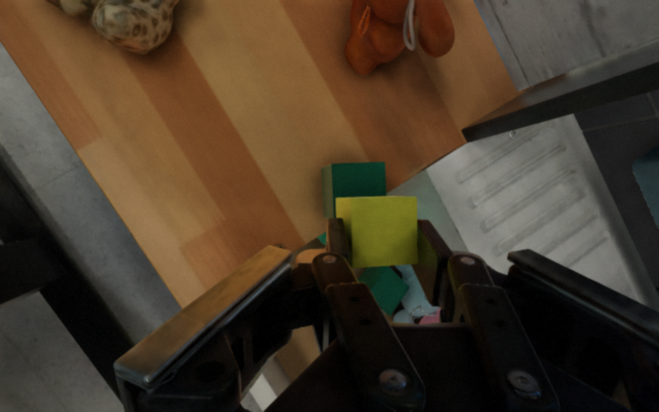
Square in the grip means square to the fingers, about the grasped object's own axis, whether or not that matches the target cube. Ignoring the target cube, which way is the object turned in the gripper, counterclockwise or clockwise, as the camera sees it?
It's turned counterclockwise in the gripper.
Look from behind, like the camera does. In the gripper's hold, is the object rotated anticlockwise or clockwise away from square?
It's rotated anticlockwise by 2 degrees.
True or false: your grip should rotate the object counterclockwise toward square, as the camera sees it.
False
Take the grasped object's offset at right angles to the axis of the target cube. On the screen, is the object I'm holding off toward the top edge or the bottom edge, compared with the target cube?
bottom
